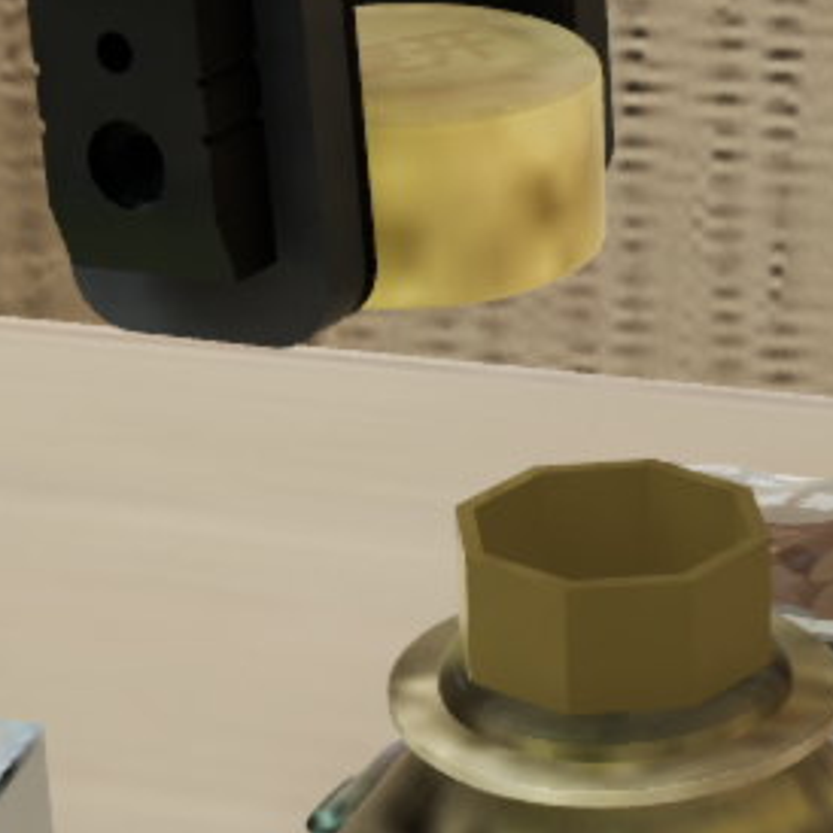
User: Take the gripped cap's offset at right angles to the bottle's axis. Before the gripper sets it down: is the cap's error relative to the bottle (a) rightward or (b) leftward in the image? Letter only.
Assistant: b
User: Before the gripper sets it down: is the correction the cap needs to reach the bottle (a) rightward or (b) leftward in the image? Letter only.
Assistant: a
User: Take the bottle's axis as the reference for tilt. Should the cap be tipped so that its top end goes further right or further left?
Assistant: left
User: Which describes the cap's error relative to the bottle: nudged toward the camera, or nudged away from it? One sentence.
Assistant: It's nudged away from the camera.
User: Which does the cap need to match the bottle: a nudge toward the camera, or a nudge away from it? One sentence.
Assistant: It needs a nudge toward the camera.
